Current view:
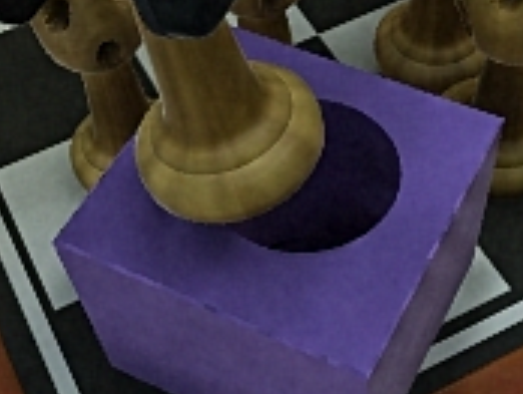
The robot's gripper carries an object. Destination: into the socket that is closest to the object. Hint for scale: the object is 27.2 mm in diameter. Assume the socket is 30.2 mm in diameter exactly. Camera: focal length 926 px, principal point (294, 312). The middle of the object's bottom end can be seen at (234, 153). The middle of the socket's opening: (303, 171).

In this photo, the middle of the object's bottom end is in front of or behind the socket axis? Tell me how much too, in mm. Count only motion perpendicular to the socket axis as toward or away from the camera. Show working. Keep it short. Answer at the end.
Lower end at (234, 153), socket at (303, 171)
Gap along the axis ≈ 9.7 mm
Pushed straight in, it lands at (241, 194)
Its miss has a component of 15.7 px toward the viewer
Scale that way ≈ 5.14 px/mm
Offset = 15.7 / 5.14 = 3.1 mm
Answer: in front, 3.1 mm

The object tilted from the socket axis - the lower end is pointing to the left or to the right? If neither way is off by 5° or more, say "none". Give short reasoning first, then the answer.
Lower end at (234, 153)
20 mm back along its center line: (191, 47)
If it were straight, that would be at (218, 51)
The difference has a component of 27.3 px to the left
At about 7.9 px/mm, that's 27.3 / 7.9 = 3.5 mm
Its back end leans asin(3.5 / 20) = 10° that way, so its lower end points to the right
Answer: right

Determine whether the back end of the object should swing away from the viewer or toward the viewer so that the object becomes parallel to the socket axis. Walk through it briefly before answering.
Lower end at (234, 153)
20 mm back along its center line: (191, 47)
If it were straight, that would be at (218, 51)
The difference has a component of 8.9 px away from the viewer
At about 5.69 px/mm, that's 8.9 / 5.69 = 1.6 mm
Its back end leans asin(1.6 / 20) = 5° that way, so its lower end points toward the viewer
Answer: toward

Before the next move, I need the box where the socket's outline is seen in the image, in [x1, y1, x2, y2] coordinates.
[207, 99, 400, 252]

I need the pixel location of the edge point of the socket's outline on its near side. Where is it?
(314, 252)

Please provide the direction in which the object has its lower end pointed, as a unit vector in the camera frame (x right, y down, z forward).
[0.22, 0.54, 0.81]

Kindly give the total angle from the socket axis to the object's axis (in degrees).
11°
